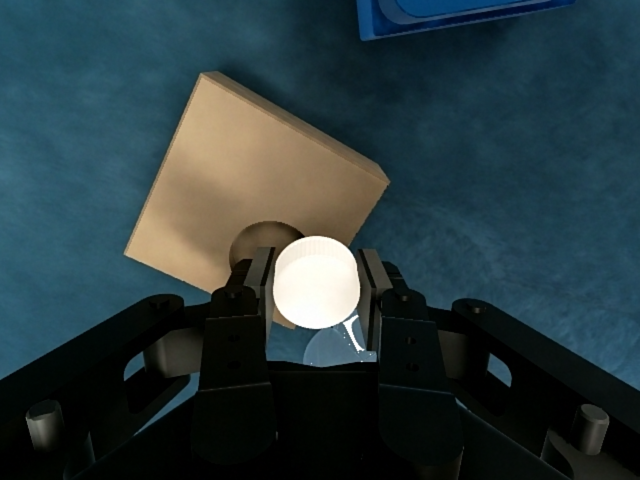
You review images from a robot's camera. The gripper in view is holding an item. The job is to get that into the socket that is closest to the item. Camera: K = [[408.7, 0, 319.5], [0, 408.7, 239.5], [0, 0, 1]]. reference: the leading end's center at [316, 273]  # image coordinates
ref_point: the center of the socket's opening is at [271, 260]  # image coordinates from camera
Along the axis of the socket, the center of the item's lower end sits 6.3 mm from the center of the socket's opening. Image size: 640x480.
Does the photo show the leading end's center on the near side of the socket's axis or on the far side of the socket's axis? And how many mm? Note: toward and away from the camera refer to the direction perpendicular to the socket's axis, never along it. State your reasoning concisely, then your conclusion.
Leading end at [316, 273], socket at [271, 260]
Gap along the axis ≈ 6.3 mm
Pushed straight in, it lands at [315, 265]
Its miss has a component of 3.3 px to the far side
Scale that way ≈ 2.25 px/mm
Offset = 3.3 / 2.25 = 1.5 mm
Final answer: 1.5 mm to the far side
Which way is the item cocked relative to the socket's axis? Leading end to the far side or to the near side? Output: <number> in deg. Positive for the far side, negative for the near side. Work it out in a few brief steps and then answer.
Leading end at [316, 273]
10 mm back along its center line: [316, 287]
If it were straight, that would be at [316, 286]
The difference has a component of 0.9 px to the far side
At about 2.4 px/mm, that's 0.9 / 2.4 = 0.4 mm
Its tail end leans asin(0.4 / 10) = 2° that way, so its leading end points to the near side
Final answer: -2
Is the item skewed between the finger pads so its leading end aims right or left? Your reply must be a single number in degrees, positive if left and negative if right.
1
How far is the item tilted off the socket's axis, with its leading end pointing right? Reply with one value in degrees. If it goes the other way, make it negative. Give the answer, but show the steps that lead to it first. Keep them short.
Leading end at [316, 273]
10 mm back along its center line: [316, 287]
If it were straight, that would be at [316, 286]
The difference has a component of 0.0 px left
At about 2.75 px/mm, that's 0.0 / 2.75 = 0.0 mm
Its tail end leans asin(0.0 / 10) = 0° that way
Final answer: 0
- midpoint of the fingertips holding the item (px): [316, 278]
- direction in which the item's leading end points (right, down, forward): [-0.03, -0.44, 0.90]
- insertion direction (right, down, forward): [-0.03, -0.40, 0.92]
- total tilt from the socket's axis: 2°
